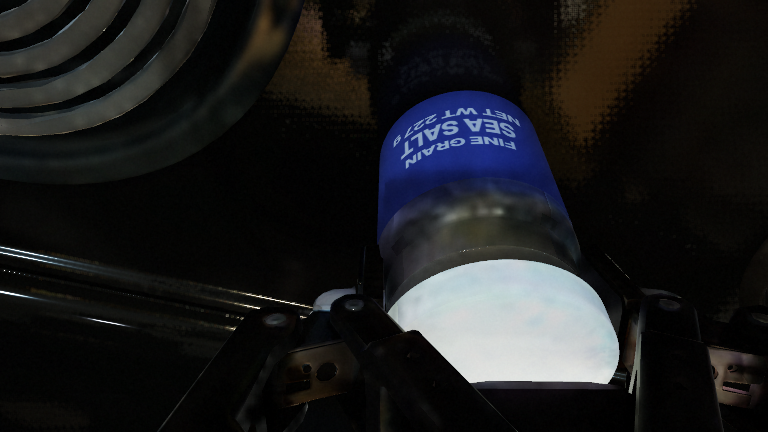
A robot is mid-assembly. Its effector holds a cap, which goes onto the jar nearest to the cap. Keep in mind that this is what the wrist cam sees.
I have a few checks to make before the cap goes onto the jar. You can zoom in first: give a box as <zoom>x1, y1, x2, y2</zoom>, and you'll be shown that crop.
<zoom>320, 42, 710, 432</zoom>
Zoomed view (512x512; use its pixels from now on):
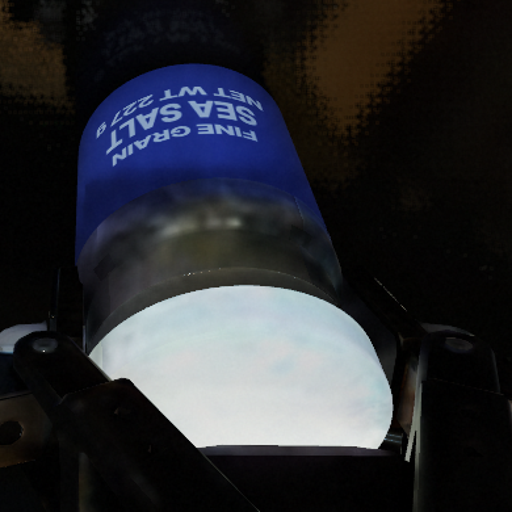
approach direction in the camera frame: [0.00, -0.66, 0.75]
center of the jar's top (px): (216, 361)
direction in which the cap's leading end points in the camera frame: [0.00, -0.61, 0.79]
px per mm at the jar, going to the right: 4.5
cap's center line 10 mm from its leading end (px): (231, 431)
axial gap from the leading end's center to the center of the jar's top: 0.51 cm
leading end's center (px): (223, 392)
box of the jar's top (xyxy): [87, 269, 350, 432]
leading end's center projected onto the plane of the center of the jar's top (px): (219, 373)

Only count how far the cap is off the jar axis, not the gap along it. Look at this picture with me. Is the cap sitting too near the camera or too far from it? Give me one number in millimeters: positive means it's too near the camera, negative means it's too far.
-4.7 mm

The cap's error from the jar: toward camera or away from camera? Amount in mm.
Away from camera, 4.7 mm.

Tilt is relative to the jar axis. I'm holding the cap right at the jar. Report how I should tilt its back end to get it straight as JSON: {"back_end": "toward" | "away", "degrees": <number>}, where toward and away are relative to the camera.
{"back_end": "away", "degrees": 3}
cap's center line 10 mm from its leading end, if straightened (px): (231, 432)
